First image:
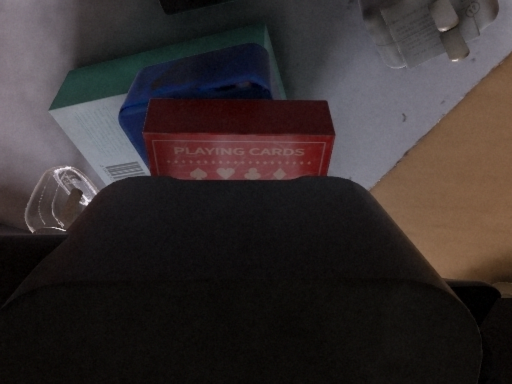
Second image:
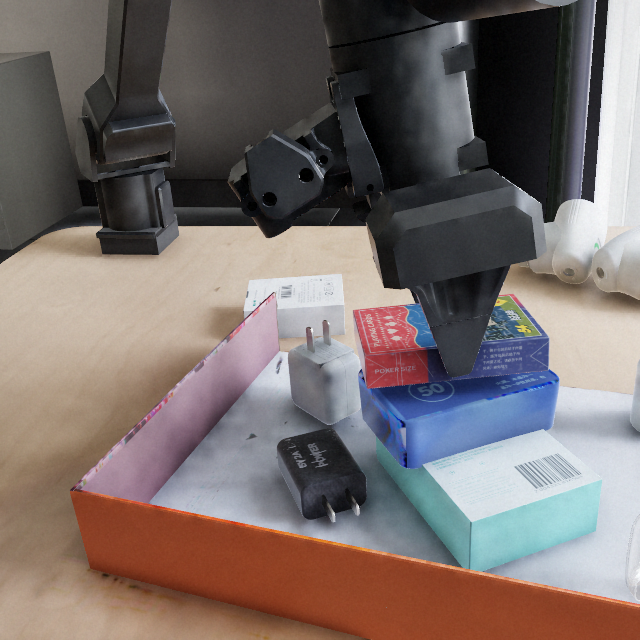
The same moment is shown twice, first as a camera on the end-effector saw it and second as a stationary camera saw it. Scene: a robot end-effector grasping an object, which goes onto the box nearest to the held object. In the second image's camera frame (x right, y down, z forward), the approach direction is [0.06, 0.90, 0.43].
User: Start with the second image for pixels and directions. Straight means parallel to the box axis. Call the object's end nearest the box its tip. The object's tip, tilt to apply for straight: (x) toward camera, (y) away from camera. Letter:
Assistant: y
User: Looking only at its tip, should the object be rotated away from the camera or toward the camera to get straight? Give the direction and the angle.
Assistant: Away from the camera, 2.9°
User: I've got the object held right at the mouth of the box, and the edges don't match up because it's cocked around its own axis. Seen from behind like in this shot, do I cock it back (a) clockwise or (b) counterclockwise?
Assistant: b
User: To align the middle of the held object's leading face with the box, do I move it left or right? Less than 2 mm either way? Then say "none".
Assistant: right
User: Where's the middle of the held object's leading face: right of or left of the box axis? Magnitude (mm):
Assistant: left, 6 mm
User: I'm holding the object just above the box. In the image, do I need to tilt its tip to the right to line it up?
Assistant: No
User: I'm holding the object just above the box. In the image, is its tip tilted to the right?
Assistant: Yes
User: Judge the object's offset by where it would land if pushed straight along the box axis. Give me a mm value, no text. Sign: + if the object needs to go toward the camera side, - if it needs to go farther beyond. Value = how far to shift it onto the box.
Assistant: 5
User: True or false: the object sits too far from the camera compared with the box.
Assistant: True
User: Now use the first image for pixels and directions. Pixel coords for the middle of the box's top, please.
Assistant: (225, 181)
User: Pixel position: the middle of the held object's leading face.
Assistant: (238, 189)
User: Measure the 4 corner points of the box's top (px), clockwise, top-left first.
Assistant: (108, 112), (265, 77), (313, 233), (198, 249)
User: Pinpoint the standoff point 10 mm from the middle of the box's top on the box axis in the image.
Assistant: (223, 199)
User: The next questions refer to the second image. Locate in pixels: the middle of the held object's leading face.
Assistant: (445, 354)
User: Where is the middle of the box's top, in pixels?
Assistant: (456, 373)
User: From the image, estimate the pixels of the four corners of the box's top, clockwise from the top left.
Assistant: (352, 368), (500, 331), (567, 379), (402, 424)
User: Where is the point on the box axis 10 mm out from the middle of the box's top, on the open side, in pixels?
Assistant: (456, 356)
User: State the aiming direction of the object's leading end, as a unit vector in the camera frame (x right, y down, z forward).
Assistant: [0.08, 0.92, 0.38]
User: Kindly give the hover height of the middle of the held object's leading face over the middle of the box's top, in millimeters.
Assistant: 8 mm
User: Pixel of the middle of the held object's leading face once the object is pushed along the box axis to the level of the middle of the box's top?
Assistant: (445, 368)
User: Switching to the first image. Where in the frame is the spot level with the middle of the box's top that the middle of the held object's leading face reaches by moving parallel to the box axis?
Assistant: (239, 174)
